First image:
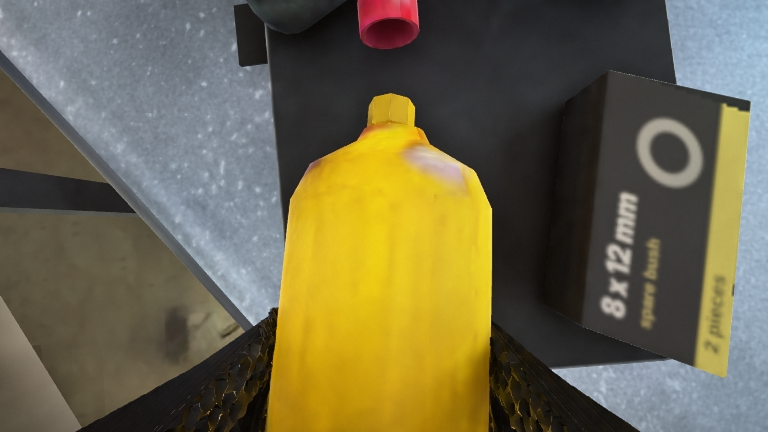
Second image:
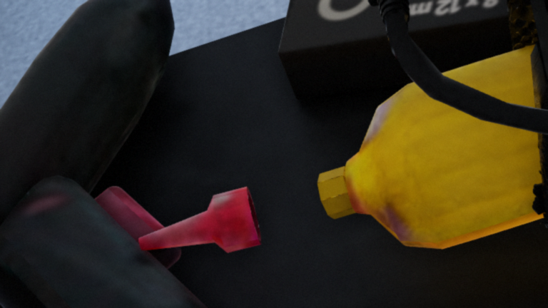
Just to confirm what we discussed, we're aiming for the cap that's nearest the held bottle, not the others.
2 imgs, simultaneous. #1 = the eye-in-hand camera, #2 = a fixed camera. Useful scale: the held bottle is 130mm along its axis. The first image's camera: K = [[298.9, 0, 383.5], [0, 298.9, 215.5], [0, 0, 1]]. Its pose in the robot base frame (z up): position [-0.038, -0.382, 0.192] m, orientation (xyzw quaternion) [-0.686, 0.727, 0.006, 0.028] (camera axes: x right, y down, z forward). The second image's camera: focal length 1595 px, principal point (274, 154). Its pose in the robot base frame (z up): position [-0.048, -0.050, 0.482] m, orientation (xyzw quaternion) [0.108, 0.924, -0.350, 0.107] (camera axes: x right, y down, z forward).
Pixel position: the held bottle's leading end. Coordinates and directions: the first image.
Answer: (391, 106)

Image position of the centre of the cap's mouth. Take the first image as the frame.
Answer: (389, 33)

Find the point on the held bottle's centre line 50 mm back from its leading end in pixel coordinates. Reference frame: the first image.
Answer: (381, 258)

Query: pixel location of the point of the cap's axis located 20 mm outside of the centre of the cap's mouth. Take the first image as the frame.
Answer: (392, 94)

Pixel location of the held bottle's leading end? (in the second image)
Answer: (326, 196)

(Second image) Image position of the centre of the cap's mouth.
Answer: (253, 215)

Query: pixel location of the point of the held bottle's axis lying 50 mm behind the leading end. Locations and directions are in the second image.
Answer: (473, 151)

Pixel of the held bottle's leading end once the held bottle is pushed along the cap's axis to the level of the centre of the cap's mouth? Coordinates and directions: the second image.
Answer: (252, 213)

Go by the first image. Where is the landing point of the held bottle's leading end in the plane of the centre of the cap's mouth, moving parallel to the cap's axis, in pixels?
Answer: (387, 30)

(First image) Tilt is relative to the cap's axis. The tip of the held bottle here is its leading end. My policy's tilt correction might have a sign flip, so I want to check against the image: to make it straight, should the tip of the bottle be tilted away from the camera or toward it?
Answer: The tip should be tilted toward the camera.

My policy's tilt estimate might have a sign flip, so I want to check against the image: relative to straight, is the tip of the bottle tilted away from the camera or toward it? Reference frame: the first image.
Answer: The tip is tilted away from the camera.

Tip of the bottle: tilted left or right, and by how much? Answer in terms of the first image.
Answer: Right by 6.6°

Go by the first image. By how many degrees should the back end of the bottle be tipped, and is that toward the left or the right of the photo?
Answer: 6.6°, toward the right.

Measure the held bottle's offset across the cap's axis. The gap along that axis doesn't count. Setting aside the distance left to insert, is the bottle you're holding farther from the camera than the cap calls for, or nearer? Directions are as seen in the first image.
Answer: Nearer

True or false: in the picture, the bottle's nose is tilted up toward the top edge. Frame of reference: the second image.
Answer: False

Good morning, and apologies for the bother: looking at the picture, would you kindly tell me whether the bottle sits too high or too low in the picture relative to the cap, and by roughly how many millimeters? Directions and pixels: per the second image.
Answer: Too high, by 1 mm

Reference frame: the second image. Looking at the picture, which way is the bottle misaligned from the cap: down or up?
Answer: Up
